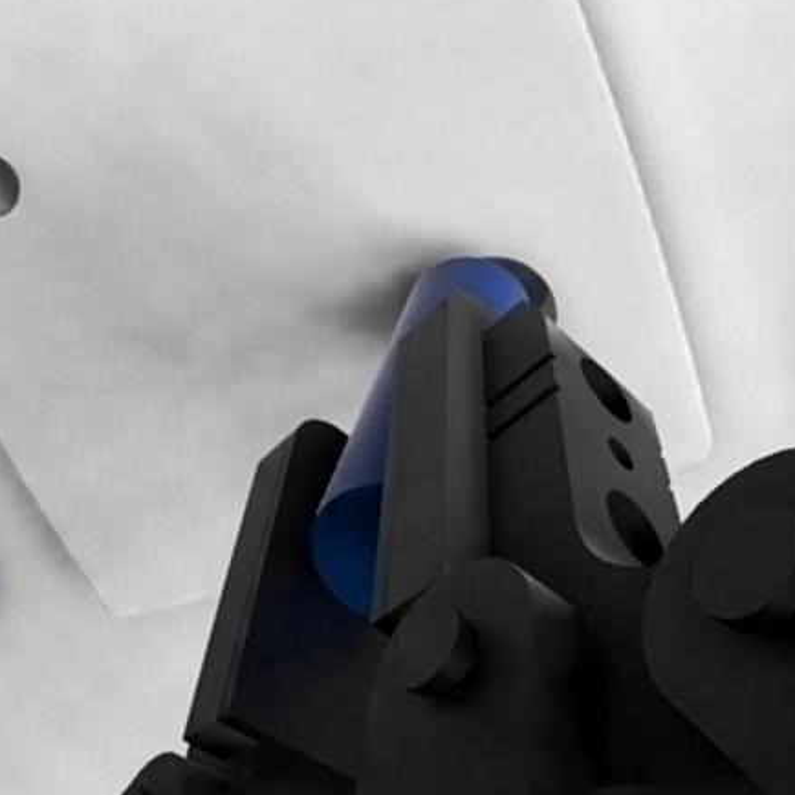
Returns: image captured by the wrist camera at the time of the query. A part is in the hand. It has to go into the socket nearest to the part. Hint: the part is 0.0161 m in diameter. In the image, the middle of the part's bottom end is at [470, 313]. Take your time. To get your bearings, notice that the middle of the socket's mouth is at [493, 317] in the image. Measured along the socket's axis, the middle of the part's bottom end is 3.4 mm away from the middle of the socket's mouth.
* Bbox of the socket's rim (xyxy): [430, 257, 555, 374]
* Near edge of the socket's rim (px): [493, 257]
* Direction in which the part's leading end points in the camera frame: [0.21, -0.51, 0.84]
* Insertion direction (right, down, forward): [0.10, -0.45, 0.89]
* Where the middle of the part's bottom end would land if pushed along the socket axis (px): [470, 303]
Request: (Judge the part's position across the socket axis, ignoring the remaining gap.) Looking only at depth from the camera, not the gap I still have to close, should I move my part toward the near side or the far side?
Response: Toward the far side.
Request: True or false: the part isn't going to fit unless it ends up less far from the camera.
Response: False
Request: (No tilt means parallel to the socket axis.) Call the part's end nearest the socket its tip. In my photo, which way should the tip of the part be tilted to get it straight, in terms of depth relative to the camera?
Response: Away from the camera
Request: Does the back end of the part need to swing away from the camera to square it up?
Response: No
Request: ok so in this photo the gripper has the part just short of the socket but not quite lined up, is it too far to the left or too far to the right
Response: too far to the left
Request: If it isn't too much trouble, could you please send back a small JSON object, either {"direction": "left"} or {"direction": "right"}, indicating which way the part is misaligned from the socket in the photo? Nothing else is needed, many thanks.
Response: {"direction": "left"}
